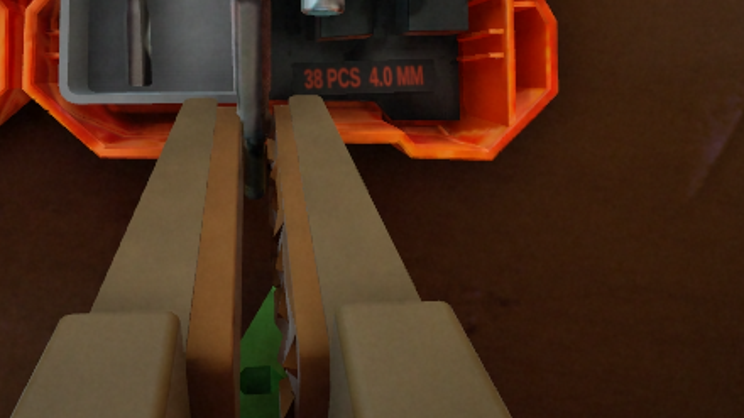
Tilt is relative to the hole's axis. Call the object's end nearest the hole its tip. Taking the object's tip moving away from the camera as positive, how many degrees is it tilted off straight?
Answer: 26°

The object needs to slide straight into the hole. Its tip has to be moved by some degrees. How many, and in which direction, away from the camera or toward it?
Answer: 26 degrees, toward the camera.

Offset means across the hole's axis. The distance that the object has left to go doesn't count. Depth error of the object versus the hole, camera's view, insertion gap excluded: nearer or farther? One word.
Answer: farther
